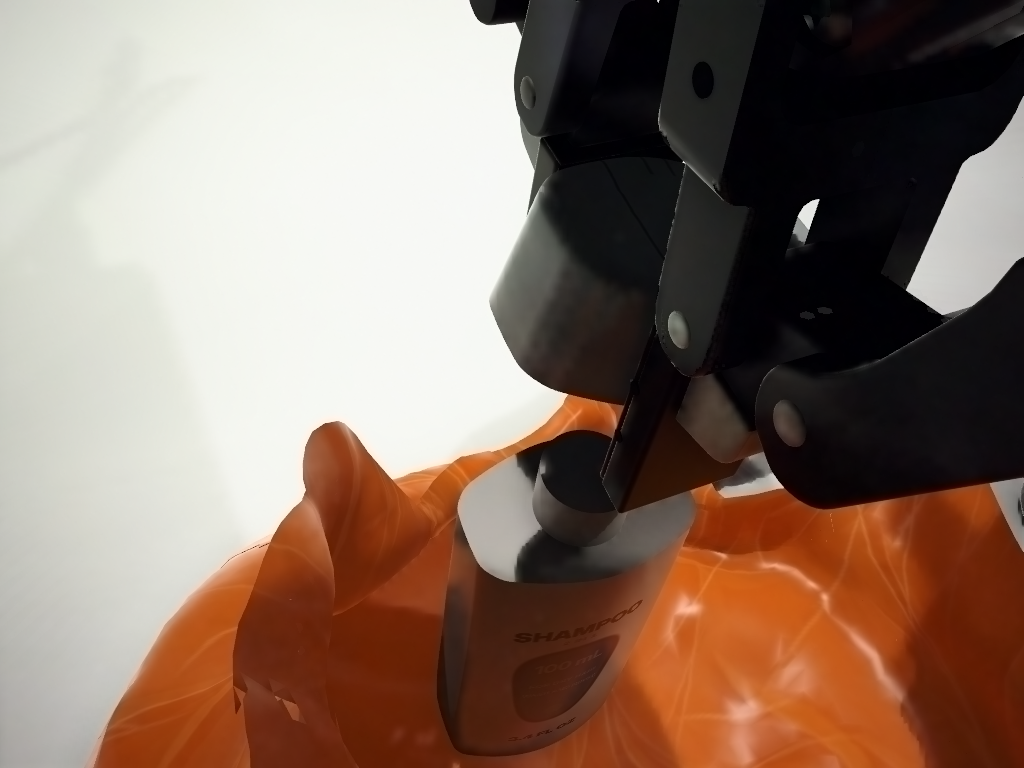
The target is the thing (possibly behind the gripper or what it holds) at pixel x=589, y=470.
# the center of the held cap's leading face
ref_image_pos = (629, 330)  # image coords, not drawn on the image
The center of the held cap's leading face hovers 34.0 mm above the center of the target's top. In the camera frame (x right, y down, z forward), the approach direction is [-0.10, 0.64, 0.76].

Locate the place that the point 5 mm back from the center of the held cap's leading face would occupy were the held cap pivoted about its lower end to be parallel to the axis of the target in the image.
(636, 307)
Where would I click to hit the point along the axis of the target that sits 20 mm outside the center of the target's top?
(609, 399)
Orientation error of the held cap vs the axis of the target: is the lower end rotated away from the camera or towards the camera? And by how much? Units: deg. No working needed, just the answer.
towards, 7 degrees
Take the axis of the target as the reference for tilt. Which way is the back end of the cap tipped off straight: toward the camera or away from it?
The back end is tipped away from the camera.
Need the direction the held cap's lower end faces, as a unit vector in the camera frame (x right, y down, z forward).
[-0.35, 0.64, 0.68]
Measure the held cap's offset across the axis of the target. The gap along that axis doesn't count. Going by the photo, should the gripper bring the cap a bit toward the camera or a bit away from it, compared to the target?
A bit toward the camera, 2.4 mm.
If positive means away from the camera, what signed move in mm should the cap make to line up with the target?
-2.4 mm
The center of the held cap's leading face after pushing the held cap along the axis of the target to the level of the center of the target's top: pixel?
(591, 459)
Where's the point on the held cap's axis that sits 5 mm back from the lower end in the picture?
(644, 307)
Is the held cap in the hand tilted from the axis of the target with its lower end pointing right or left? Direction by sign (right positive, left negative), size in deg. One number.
-13
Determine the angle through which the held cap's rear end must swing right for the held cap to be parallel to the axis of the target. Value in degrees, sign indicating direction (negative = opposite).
-13
